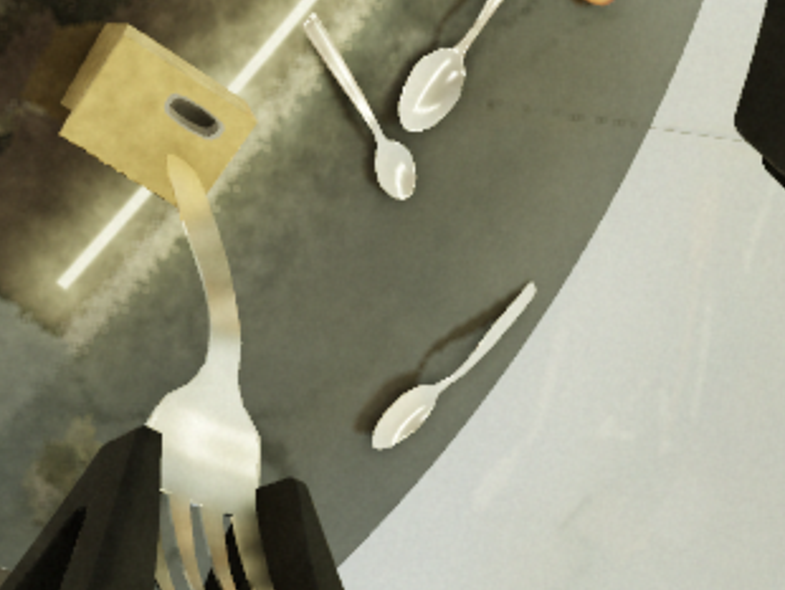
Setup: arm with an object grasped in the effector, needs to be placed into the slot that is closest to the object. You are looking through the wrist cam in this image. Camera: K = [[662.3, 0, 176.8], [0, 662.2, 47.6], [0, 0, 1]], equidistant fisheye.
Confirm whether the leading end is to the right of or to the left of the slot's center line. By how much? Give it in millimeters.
left, 7.1 mm
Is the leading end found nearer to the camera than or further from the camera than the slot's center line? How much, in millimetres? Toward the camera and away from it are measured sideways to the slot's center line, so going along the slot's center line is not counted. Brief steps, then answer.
Leading end at (178, 158), slot at (194, 117)
Gap along the axis ≈ 2.2 mm
Pushed straight in, it lands at (178, 157)
Its miss has a component of 36.6 px further from the camera
Scale that way ≈ 2.89 px/mm
Offset = 36.6 / 2.89 = 12.7 mm
So: further, 12.7 mm
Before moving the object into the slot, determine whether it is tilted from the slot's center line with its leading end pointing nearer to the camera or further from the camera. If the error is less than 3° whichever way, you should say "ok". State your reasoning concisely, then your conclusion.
Leading end at (178, 158)
50 mm back along its center line: (190, 226)
If it were straight, that would be at (184, 215)
The difference has a component of 11.9 px further from the camera
At about 3.51 px/mm, that's 11.9 / 3.51 = 3.4 mm
Its tail end leans asin(3.4 / 50) = 4° that way, so its leading end points nearer to the camera
So: nearer
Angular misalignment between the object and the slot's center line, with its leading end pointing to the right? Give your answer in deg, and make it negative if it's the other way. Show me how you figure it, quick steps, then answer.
Leading end at (178, 158)
50 mm back along its center line: (190, 226)
If it were straight, that would be at (184, 215)
The difference has a component of 5.0 px to the right
At about 3.84 px/mm, that's 5.0 / 3.84 = 1.3 mm
Its tail end leans asin(1.3 / 50) = 1° that way, so its leading end points to the left
So: -1
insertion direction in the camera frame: [-0.03, -0.13, 0.99]
